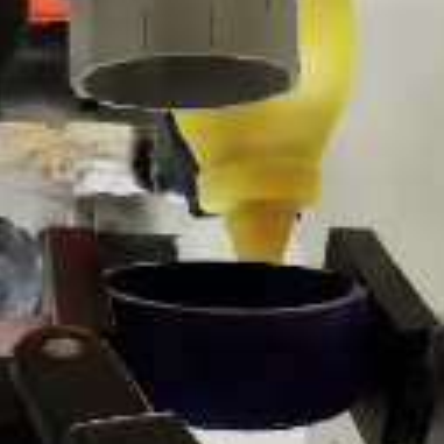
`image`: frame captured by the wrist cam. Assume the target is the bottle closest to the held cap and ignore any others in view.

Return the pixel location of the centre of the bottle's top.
(185, 85)

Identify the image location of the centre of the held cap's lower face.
(228, 280)

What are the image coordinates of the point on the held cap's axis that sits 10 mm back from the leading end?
(225, 346)

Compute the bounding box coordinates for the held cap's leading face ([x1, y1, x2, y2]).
[91, 256, 367, 310]

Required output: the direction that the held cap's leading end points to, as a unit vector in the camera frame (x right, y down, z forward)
[0.02, -1.00, -0.08]

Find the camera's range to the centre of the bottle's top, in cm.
16.2 cm

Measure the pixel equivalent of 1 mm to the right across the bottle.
6.6

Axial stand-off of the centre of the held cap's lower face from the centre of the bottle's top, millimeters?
29 mm

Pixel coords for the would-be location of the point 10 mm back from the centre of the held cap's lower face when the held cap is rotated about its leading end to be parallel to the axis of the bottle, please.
(229, 348)

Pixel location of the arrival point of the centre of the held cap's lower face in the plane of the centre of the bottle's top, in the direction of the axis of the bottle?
(224, 84)

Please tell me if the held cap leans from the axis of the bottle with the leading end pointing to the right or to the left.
right

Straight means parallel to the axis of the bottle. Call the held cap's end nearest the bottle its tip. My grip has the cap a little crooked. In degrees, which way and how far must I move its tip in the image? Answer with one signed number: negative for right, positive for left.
3°

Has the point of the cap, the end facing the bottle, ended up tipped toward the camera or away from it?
Toward the camera

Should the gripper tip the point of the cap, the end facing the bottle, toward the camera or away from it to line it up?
Away from it
